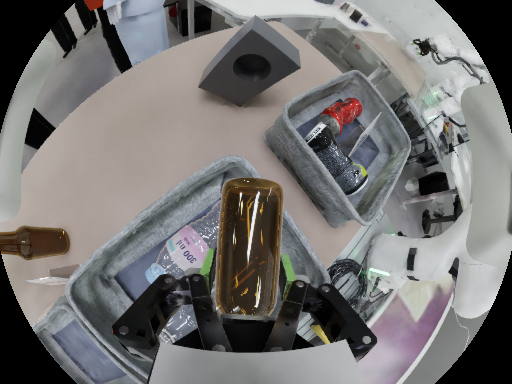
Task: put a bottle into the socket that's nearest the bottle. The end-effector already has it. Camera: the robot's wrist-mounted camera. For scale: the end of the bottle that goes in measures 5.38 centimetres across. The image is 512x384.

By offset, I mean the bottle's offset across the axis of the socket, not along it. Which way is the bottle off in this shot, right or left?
It's off to the right.

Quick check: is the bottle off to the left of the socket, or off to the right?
It's off to the right.

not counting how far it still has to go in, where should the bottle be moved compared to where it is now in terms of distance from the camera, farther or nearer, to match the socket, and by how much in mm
farther, 26.1 mm

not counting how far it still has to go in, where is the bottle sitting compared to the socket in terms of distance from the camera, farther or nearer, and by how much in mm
nearer, 26.1 mm

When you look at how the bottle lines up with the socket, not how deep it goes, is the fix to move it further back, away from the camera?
Yes
